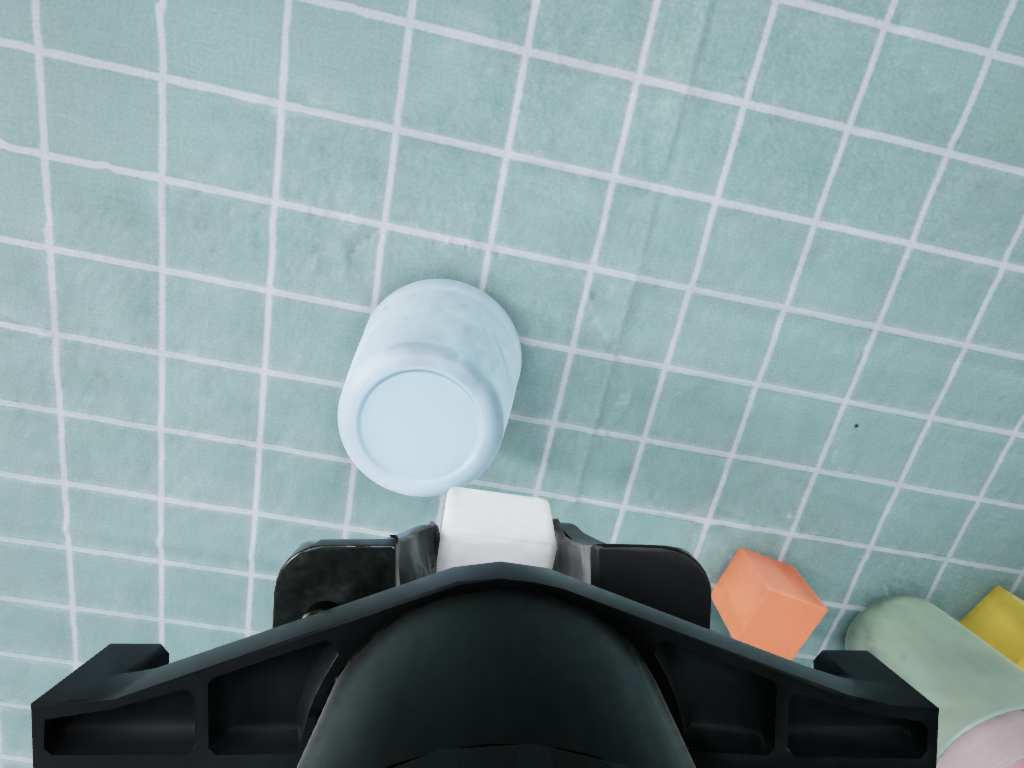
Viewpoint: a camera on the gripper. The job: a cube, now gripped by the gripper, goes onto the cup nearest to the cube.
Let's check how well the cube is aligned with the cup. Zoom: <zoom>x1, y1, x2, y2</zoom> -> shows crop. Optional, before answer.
<zoom>260, 290, 720, 750</zoom>
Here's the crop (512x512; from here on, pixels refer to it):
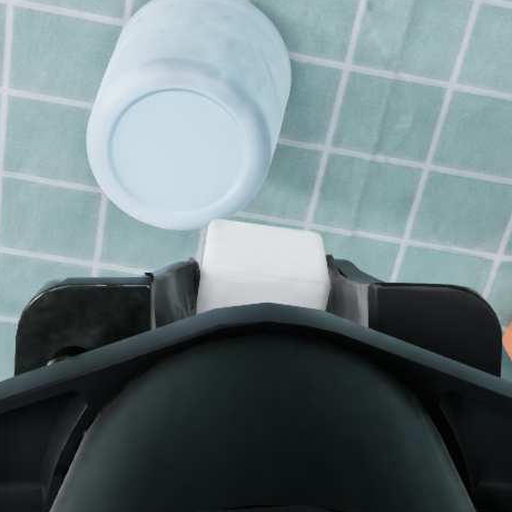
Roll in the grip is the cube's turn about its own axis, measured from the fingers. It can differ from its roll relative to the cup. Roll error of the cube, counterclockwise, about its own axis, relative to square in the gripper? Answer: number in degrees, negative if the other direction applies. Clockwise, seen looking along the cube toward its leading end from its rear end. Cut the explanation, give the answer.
-8
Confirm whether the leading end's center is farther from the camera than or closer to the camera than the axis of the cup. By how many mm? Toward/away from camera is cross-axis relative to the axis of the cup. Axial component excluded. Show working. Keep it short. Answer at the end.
Leading end at [258, 271], cup at [178, 153]
Gap along the axis ≈ 14.8 mm
Pushed straight on, it lands at [258, 245]
Its miss has a component of 81.4 px farther from the camera
Scale that way ≈ 2.85 px/mm
Offset = 81.4 / 2.85 = 28.6 mm
Final answer: Farther, 28.6 mm
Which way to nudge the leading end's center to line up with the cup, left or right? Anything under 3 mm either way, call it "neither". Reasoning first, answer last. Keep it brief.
Leading end at [258, 271], cup at [178, 153]
Gap along the axis ≈ 14.8 mm
Pushed straight on, it lands at [258, 245]
Its miss has a component of 91.8 px right
Scale that way ≈ 3.2 px/mm
Offset = 91.8 / 3.2 = 28.7 mm
Final answer: Left
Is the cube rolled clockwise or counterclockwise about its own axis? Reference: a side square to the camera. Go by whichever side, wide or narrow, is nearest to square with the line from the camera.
Clockwise
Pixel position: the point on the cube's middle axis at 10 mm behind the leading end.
[257, 292]
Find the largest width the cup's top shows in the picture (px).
178 px
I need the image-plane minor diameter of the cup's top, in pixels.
161 px
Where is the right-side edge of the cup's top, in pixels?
[266, 164]
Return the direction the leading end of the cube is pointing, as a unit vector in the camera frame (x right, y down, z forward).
[-0.03, -0.33, 0.94]
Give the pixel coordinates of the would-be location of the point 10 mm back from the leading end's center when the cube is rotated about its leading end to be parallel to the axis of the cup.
[257, 292]
